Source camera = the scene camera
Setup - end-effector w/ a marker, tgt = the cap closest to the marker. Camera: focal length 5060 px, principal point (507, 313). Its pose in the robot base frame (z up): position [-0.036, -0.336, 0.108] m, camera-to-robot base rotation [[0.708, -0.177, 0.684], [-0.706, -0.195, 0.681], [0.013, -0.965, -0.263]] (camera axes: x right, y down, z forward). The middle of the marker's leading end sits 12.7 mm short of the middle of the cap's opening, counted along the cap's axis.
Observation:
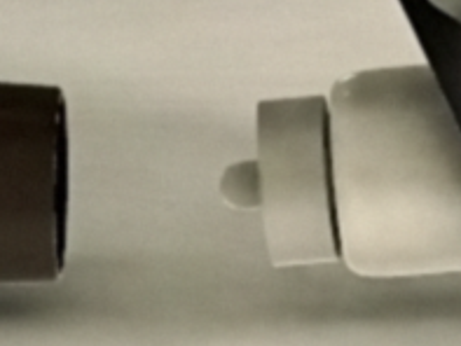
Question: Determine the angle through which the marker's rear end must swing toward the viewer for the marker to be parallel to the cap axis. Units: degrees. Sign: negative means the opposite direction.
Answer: -3

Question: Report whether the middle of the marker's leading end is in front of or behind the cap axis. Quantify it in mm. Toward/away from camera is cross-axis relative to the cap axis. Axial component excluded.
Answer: Hard to tell from this view: somewhere between 7 mm in front and 5 mm behind. I'd look again from closer, or from another side.

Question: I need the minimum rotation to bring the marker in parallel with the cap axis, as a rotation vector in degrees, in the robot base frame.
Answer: [5, 5, 2]

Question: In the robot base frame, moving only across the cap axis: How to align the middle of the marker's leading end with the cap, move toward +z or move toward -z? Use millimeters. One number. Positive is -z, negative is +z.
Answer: 0

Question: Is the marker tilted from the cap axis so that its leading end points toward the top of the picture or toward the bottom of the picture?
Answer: Down

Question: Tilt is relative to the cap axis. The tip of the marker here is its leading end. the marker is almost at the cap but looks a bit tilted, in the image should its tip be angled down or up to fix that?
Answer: its tip should be angled up.

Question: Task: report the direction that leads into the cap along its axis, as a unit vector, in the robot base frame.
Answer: [-0.72, 0.70, 0.00]

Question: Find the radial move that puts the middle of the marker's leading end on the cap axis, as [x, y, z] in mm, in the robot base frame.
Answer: [0.0, 0.0, 0.0]

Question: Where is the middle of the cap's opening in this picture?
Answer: (61, 184)

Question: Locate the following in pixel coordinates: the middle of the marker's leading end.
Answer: (218, 187)

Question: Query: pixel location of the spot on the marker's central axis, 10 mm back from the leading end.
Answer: (342, 176)

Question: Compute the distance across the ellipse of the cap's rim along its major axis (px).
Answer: 178 px

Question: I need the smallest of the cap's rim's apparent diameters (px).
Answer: 13 px

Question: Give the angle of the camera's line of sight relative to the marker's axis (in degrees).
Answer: 85°

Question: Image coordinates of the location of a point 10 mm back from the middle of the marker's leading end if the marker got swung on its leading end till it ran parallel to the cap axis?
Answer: (342, 189)

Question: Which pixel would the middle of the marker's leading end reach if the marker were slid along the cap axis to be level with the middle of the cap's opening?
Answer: (61, 185)

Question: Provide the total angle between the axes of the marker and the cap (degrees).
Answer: 7°
